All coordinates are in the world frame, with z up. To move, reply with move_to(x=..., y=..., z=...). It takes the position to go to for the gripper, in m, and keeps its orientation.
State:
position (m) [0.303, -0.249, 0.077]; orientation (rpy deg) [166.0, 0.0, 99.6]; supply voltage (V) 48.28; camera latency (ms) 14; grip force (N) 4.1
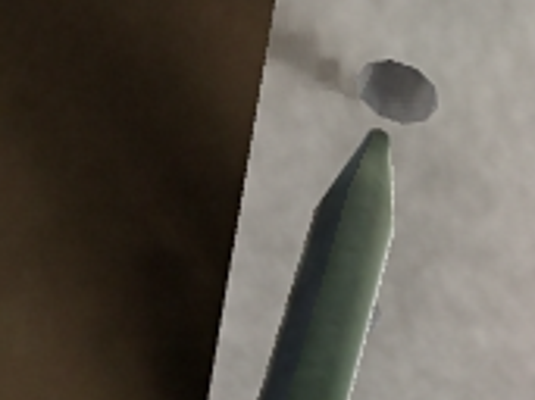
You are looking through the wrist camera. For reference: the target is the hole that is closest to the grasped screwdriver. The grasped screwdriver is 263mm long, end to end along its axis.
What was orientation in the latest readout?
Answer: [166.0, 0.0, 99.6]
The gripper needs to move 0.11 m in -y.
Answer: move_to(x=0.303, y=-0.359, z=0.077)
